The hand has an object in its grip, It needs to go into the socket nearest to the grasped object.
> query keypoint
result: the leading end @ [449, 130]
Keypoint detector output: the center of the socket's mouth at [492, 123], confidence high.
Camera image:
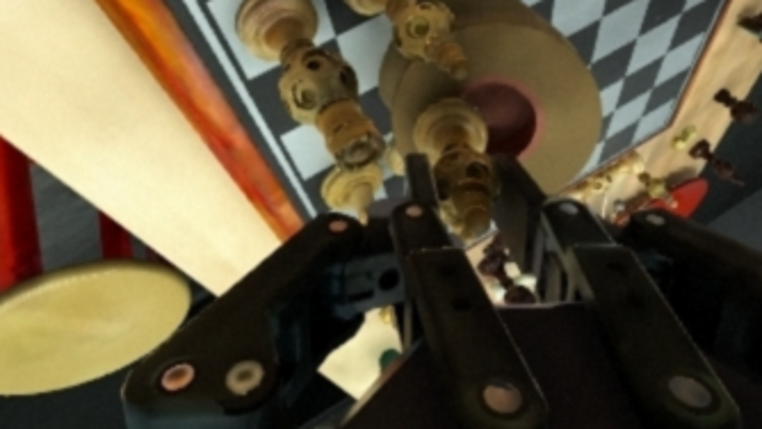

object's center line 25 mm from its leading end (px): [458, 157]
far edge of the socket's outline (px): [491, 161]
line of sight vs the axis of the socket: 23°
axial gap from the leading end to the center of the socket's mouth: 3 mm
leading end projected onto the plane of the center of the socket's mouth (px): [449, 127]
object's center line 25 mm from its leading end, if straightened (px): [446, 160]
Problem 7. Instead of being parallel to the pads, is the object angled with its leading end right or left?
right
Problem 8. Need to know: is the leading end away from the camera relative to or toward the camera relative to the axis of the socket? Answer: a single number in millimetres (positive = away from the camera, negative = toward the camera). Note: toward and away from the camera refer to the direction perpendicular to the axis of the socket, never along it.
2
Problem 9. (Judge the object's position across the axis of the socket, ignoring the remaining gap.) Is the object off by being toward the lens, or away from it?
Away from the lens, 2 mm.
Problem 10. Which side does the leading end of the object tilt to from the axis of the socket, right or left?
left
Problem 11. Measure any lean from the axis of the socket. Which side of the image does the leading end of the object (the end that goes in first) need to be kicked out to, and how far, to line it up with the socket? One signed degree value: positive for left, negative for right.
-9°
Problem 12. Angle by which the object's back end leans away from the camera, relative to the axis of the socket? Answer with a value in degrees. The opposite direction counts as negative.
-3
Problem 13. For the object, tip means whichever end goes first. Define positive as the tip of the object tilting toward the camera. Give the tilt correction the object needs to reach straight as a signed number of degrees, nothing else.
3
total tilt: 10°
